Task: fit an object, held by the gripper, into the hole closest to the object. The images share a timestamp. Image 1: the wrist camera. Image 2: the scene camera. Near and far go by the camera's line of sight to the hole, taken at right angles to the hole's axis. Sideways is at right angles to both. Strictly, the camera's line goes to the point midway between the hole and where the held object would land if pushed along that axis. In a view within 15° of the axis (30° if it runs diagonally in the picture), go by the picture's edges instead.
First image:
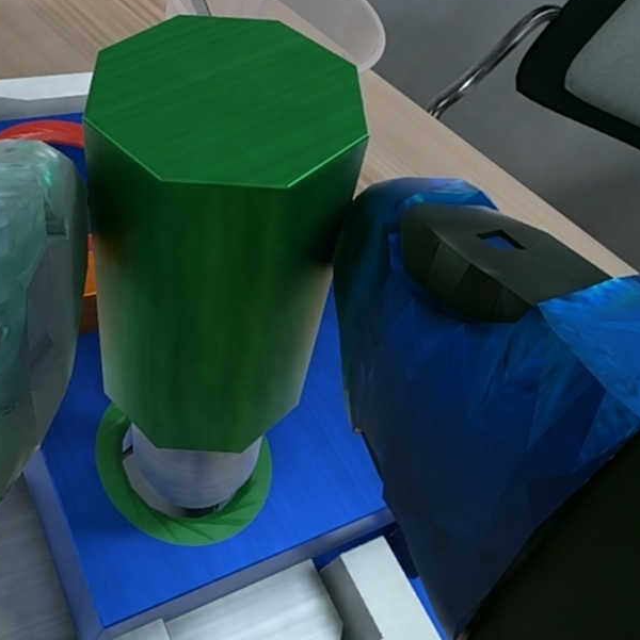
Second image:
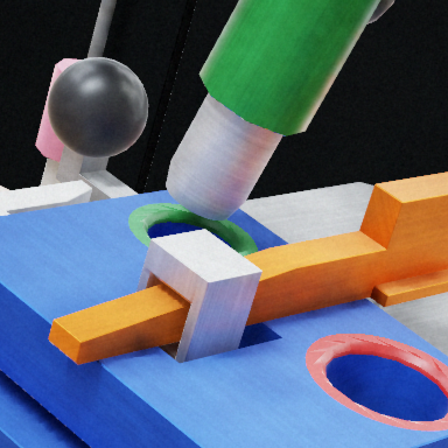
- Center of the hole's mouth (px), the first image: (185, 453)
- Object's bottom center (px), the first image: (194, 459)
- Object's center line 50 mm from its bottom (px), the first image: (216, 207)
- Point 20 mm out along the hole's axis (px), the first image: (223, 387)
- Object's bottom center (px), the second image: (197, 201)
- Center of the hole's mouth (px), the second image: (193, 236)
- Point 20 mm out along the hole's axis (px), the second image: (219, 148)
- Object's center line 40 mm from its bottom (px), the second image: (291, 33)
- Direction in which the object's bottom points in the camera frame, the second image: [-0.48, 0.80, 0.36]
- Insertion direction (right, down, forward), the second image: [-0.28, 0.86, 0.43]
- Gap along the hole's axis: 6.1 mm
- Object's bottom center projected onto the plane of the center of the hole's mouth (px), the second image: (189, 227)
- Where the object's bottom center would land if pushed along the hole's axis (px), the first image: (183, 476)
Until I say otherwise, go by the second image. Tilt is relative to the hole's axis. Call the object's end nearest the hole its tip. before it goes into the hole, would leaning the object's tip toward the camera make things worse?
yes
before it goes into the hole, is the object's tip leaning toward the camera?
yes
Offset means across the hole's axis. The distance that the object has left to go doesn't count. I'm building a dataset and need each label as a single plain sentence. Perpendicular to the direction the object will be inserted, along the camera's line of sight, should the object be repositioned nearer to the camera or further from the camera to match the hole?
It should be repositioned nearer to the camera.
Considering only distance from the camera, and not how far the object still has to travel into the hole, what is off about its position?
It is too far from the camera
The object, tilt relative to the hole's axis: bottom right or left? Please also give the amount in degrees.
Left, 12 degrees
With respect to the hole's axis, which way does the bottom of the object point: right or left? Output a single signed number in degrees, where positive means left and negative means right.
12
